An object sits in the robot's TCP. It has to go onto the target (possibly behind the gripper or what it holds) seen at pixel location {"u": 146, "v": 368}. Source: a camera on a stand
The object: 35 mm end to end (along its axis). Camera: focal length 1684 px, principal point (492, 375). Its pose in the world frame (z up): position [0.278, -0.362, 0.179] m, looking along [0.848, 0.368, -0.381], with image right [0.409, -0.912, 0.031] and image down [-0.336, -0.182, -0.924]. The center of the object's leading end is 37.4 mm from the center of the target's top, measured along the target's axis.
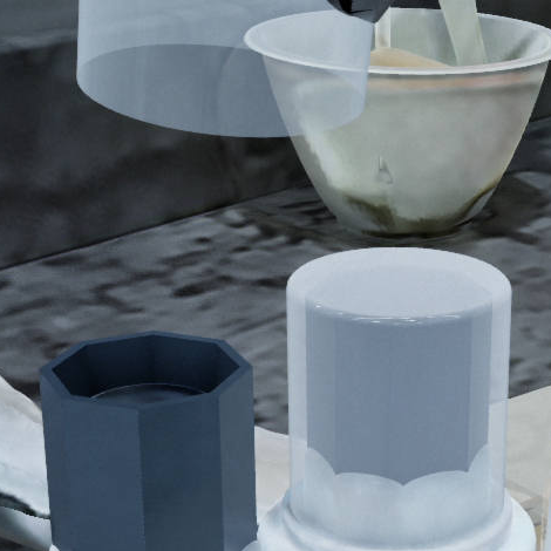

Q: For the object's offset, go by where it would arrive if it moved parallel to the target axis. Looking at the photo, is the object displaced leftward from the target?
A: No
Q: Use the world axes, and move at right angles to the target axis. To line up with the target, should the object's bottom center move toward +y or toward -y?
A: +y
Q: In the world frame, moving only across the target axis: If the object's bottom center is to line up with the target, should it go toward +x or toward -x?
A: +x
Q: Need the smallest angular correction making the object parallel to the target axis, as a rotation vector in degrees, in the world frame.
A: [-8, 1, 0]
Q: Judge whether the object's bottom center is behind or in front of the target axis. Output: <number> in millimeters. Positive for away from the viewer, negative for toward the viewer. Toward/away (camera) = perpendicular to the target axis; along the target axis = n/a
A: -11.0
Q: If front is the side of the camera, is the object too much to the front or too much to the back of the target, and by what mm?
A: Too much to the front, 11.0 mm.
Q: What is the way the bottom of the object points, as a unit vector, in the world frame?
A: [0.02, 0.13, -0.99]
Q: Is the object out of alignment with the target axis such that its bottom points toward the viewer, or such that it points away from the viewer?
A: Away
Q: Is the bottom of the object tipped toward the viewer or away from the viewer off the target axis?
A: Away
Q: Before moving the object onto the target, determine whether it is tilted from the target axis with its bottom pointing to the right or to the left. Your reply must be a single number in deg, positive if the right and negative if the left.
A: -5
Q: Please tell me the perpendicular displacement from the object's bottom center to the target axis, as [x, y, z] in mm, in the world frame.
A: [3.3, 14.5, 0.0]
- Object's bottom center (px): (222, 87)
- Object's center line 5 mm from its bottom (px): (226, 43)
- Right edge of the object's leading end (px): (363, 99)
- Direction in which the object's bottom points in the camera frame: [-0.14, 0.88, 0.45]
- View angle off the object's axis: 72 deg
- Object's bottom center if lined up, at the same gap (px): (130, 67)
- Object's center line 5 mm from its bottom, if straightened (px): (221, 42)
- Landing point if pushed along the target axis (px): (232, 399)
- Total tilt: 8 deg
